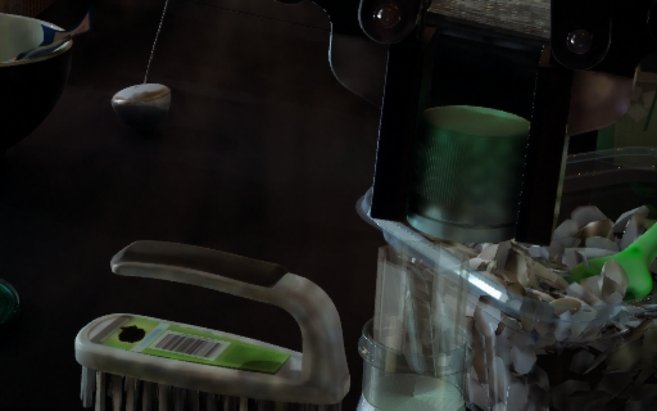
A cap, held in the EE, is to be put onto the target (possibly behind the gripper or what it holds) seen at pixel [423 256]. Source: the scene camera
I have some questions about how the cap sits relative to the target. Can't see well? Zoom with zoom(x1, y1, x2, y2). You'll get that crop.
zoom(310, 50, 590, 330)
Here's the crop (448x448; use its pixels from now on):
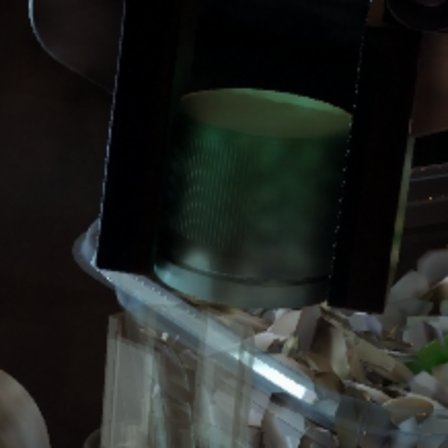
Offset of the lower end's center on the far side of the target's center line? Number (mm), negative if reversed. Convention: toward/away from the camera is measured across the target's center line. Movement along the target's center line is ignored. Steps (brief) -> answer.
Lower end at (246, 276), target at (181, 330)
Gap along the axis ≈ 7.7 mm
Pushed straight on, it lands at (242, 331)
Its miss has a component of 4.4 px away from the camera
Scale that way ≈ 2.68 px/mm
Offset = 4.4 / 2.68 = 1.6 mm
Answer: 1.6
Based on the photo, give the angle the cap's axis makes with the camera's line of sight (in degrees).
71 deg
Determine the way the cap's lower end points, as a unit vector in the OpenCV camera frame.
[-0.08, 0.94, 0.32]
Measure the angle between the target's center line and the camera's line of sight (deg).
69 deg
